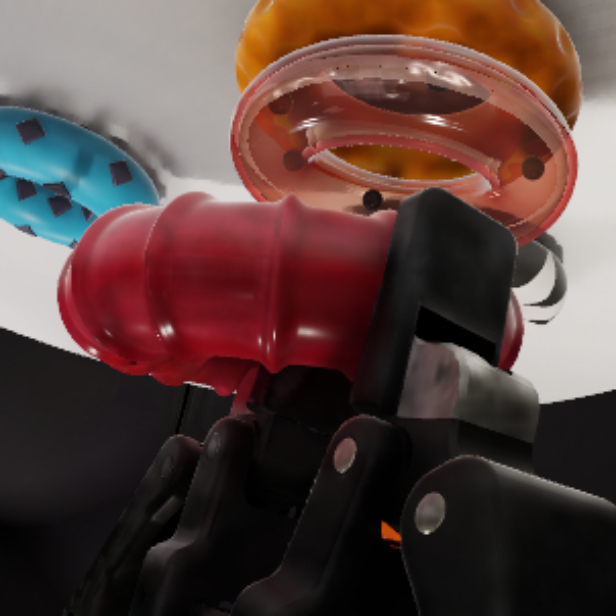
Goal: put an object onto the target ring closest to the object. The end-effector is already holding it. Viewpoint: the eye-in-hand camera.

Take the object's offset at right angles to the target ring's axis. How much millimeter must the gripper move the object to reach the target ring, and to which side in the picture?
19 mm to the right
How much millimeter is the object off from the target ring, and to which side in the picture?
19 mm to the left
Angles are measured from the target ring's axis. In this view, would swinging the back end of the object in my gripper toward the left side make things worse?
No
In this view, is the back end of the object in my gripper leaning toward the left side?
No
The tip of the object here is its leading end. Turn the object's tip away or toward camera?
away
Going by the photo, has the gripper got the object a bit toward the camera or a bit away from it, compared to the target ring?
A bit toward the camera, 3 mm.
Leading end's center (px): (296, 254)
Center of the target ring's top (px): (394, 207)
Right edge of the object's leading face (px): (478, 269)
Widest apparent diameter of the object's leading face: 370 px
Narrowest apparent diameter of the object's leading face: 109 px
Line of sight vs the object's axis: 74°
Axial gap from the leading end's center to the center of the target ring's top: 17 mm
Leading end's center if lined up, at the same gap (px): (382, 275)
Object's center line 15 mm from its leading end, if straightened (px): (281, 318)
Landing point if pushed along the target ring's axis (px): (311, 187)
